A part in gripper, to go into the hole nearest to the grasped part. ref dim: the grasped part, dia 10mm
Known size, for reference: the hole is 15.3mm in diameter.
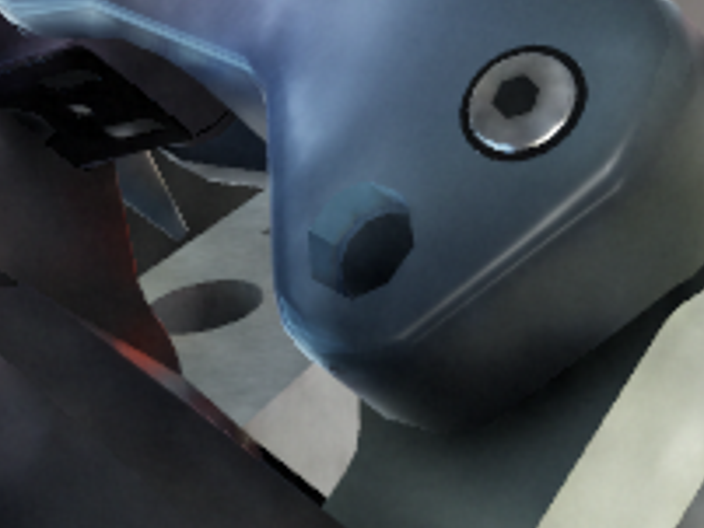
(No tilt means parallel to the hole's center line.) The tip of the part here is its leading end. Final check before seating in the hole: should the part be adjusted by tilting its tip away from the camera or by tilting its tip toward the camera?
It should be adjusted by tilting its tip 7° toward the camera.
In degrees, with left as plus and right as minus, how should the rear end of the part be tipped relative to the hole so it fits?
-23°
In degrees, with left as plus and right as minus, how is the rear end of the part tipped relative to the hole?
+23°
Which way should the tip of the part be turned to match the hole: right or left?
Left
